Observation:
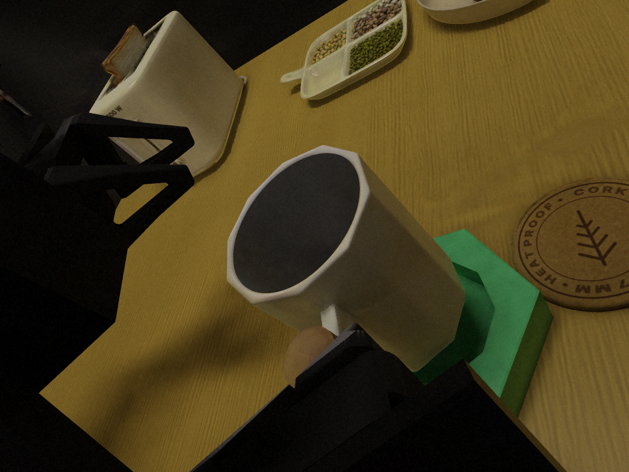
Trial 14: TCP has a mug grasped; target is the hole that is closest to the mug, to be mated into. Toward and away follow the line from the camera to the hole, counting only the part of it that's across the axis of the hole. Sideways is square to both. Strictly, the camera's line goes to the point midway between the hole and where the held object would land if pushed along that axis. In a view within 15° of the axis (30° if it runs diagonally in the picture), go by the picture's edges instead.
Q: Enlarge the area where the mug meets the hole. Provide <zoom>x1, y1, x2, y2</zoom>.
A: <zoom>210, 102, 580, 472</zoom>
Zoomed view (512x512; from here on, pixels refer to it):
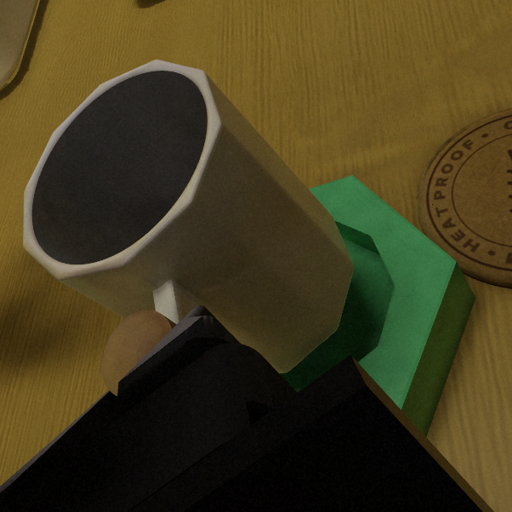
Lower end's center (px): (261, 284)
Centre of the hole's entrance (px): (295, 298)
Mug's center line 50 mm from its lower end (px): (199, 234)
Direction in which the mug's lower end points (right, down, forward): [0.60, 0.49, 0.64]
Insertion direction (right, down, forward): [0.56, 0.55, 0.62]
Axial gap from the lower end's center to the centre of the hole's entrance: 25.3 mm
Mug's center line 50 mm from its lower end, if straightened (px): (204, 226)
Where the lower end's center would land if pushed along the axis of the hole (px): (286, 309)
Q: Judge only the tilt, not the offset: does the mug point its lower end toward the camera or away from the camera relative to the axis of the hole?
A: Away
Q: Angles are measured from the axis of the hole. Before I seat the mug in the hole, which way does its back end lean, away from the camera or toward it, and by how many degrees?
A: Toward the camera, by 2 degrees.
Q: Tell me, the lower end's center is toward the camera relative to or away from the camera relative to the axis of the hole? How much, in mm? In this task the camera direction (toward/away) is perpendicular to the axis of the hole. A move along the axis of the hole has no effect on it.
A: Toward, 1.1 mm
